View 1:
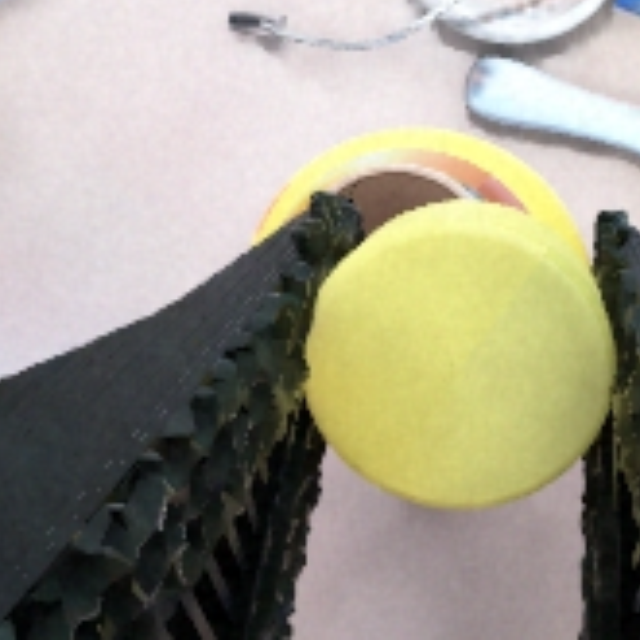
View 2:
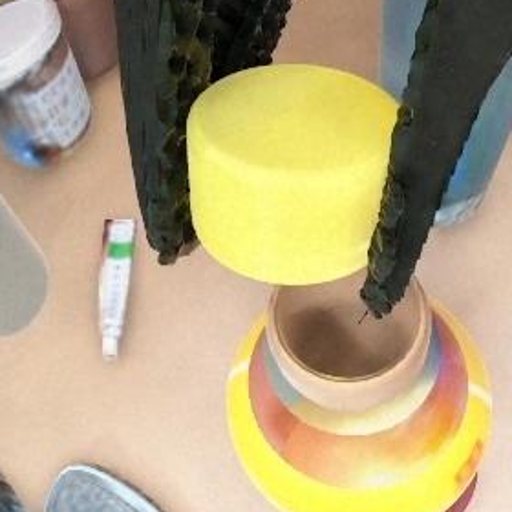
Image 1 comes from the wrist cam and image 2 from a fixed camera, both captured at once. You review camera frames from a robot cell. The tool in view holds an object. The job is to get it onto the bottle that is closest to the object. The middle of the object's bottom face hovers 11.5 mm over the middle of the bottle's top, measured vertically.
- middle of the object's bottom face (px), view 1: (467, 333)
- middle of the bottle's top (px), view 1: (394, 259)
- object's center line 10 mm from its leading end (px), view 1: (460, 355)
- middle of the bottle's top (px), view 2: (347, 310)
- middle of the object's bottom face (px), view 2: (294, 208)
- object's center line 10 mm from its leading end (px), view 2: (296, 152)
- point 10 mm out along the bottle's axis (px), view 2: (344, 280)
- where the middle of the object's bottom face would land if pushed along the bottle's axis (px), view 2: (302, 248)
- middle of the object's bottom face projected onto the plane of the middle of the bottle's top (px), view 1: (466, 336)
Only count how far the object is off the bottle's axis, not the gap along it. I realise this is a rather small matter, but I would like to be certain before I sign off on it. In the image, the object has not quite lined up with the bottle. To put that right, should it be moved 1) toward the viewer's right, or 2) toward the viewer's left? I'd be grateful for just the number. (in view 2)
1
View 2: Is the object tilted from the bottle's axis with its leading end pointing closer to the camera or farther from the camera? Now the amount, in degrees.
14 degrees closer
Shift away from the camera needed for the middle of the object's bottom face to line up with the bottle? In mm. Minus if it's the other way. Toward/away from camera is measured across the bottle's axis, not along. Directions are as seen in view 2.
-12.2
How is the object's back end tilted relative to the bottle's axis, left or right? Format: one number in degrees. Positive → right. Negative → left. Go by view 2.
9
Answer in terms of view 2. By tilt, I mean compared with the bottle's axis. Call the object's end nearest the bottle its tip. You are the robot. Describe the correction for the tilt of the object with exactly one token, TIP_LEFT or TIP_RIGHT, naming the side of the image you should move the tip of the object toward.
TIP_RIGHT
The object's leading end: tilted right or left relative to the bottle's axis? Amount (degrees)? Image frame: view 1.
4 degrees right
